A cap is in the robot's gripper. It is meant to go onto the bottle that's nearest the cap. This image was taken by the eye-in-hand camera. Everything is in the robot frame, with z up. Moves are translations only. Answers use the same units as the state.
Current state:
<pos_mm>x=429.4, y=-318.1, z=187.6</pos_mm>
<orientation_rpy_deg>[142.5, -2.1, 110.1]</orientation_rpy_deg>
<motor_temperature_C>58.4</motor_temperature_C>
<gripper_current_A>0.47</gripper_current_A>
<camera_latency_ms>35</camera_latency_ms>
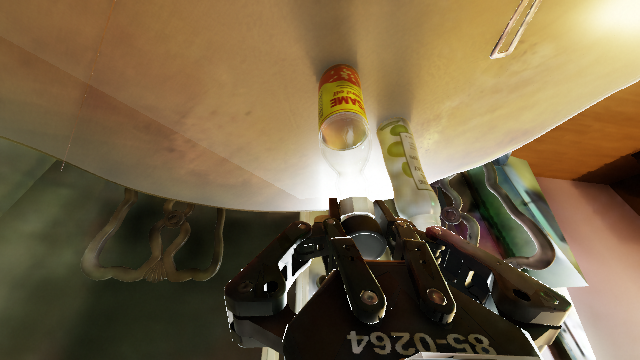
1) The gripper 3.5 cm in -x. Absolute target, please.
x=394.4, y=-318.1, z=187.6
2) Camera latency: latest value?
35 ms
